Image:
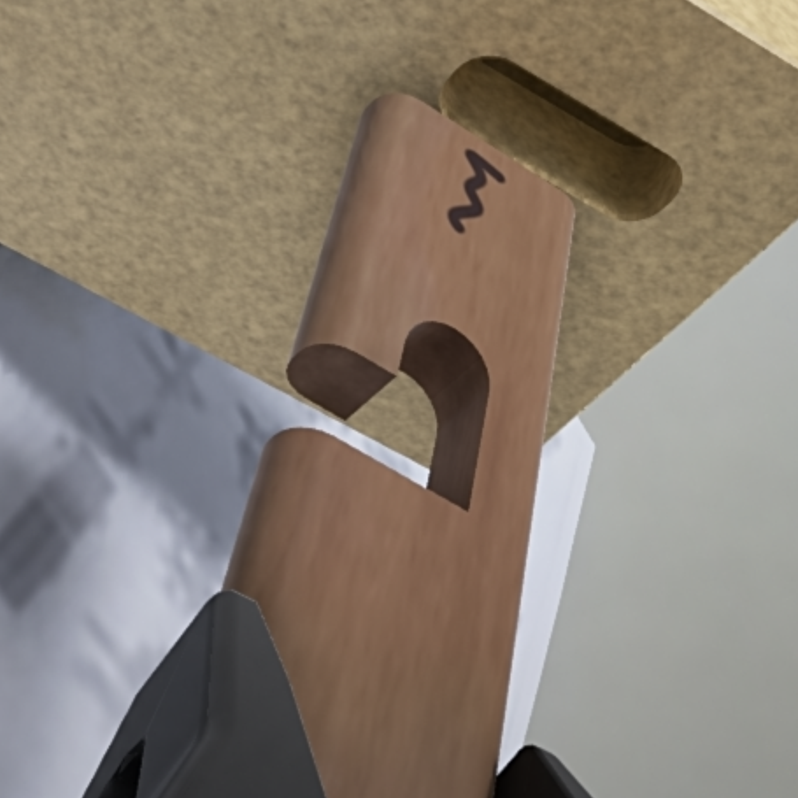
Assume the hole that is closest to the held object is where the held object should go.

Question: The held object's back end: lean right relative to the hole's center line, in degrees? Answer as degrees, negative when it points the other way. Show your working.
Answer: Leading end at x=468, y=168
50 mm back along its center line: x=395, y=510
If it were straight, that would be at x=398, y=503
The difference has a component of 2.4 px left
At about 10.39 px/mm, that's 2.4 / 10.39 = 0.2 mm
Its back end leans asin(0.2 / 50) = 0° that way
Final answer: 0
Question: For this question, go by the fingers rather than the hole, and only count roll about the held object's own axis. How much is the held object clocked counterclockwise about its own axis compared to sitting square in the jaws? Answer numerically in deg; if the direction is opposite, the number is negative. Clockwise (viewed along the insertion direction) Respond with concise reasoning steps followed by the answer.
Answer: Across its leading end, its midline runs from x=368, y=105 to x=564, y=230
Square in the fingers, that would run from x=366, y=107 to x=566, y=228
So it's rolled about 2° clockwise
Final answer: -2
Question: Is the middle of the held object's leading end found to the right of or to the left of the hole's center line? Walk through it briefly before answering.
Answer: Leading end at x=468, y=168, hole at x=561, y=140
Gap along the axis ≈ 6.8 mm
Pushed straight in, it lands at x=475, y=132
Its miss has a component of 85.7 px left
Scale that way ≈ 8.3 px/mm
Offset = 85.7 / 8.3 = 10.3 mm
Final answer: Left
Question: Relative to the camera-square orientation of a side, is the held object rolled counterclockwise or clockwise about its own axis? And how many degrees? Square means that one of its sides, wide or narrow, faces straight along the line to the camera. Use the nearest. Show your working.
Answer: Across its leading end, its midline runs from x=368, y=105 to x=564, y=230
Square to the camera, that would run from x=349, y=143 to x=587, y=194
So it's rolled about 27° clockwise
Final answer: Clockwise, 27°
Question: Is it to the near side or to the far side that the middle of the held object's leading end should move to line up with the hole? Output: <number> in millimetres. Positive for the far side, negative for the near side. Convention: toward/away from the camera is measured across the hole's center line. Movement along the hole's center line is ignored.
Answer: -1.1
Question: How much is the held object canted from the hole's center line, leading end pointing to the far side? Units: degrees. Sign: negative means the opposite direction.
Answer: -1
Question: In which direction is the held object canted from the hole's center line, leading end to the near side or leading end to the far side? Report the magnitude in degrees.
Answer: Near side, 1°
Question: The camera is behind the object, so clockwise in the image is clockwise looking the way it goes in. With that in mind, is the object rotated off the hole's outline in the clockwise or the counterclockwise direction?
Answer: It's rotated off in the clockwise direction.
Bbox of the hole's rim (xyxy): [439, 55, 682, 221]
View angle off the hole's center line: 40°
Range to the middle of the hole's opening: 20.8 cm
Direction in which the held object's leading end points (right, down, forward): [0.17, -0.64, 0.75]
